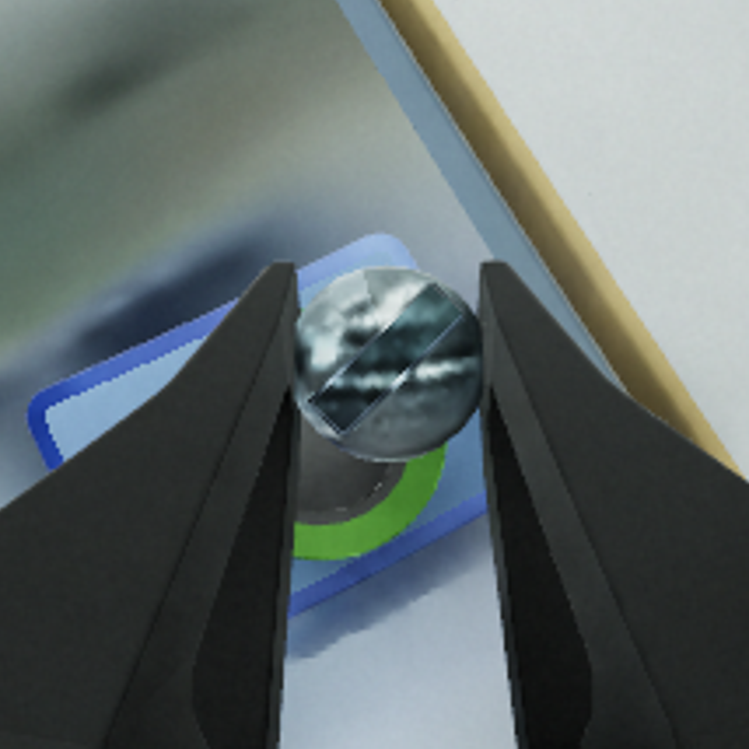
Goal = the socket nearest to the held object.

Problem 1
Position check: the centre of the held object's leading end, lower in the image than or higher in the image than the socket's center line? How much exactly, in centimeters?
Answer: 0.67 cm higher
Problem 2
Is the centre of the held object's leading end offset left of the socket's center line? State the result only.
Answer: No
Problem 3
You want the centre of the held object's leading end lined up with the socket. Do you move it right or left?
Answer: Left
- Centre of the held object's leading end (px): (388, 370)
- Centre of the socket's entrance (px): (317, 433)
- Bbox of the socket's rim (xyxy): [234, 353, 399, 513]
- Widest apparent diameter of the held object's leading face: 188 px
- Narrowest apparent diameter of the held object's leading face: 180 px
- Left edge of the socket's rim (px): (234, 428)
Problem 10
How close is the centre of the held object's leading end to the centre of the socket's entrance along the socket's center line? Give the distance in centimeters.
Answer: Can't tell exactly from nearly end-on: probably 1.60 to 3.20 cm. A side view would help.
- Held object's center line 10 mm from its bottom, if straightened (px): (396, 359)
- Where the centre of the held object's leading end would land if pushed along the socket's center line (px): (373, 390)
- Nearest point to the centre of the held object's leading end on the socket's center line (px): (320, 421)
